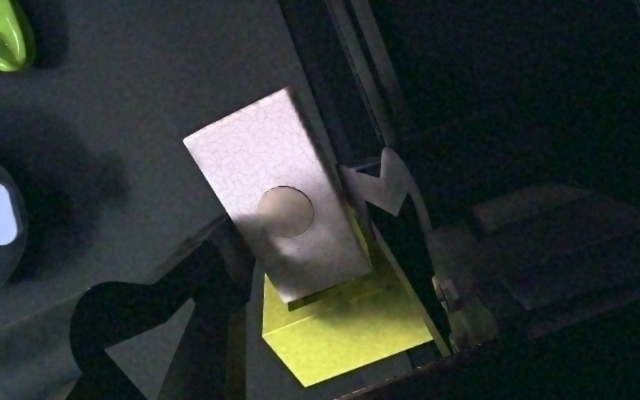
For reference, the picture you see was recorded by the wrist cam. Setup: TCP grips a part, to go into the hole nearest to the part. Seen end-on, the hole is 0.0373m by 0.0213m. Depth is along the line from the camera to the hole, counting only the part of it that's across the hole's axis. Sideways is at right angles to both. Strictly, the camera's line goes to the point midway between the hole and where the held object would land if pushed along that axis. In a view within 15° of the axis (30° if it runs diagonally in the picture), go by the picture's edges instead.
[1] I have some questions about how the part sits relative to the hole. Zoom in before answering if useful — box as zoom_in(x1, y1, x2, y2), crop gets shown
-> zoom_in(120, 10, 450, 340)
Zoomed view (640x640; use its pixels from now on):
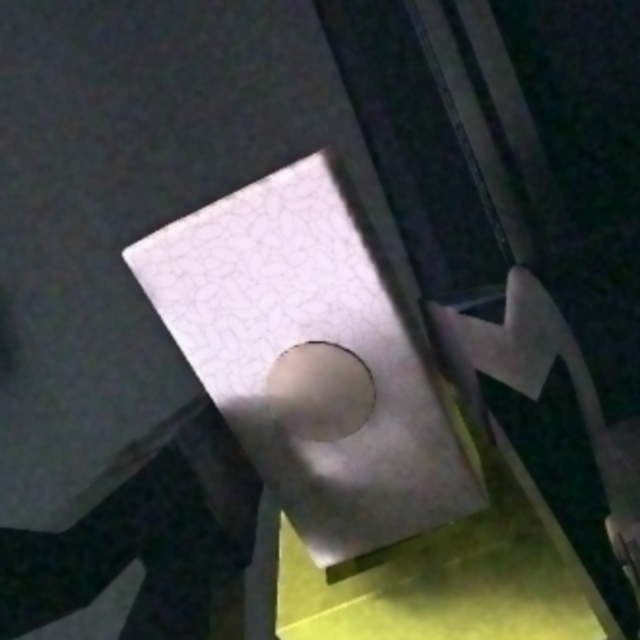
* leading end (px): (402, 510)
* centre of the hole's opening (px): (404, 515)
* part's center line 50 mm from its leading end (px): (288, 297)
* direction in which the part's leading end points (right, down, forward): [0.42, 0.84, 0.35]
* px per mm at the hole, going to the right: 4.7
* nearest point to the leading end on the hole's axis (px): (398, 504)
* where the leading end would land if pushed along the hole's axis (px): (408, 521)
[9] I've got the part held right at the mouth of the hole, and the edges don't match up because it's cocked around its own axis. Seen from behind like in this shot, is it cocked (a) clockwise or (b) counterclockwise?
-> a
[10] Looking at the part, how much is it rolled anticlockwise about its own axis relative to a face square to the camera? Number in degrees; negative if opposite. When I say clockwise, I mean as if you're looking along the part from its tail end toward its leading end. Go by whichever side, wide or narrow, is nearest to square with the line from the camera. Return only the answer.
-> -16
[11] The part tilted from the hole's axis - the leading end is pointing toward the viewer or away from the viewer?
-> toward
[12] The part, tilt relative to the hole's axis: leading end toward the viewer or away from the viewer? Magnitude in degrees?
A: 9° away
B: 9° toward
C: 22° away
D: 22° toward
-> B
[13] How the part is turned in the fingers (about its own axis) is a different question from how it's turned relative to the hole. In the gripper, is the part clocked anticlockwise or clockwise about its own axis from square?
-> clockwise
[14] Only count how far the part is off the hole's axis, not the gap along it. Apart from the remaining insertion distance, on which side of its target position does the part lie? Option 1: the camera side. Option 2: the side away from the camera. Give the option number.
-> 1
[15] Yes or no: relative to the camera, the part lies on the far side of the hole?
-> No
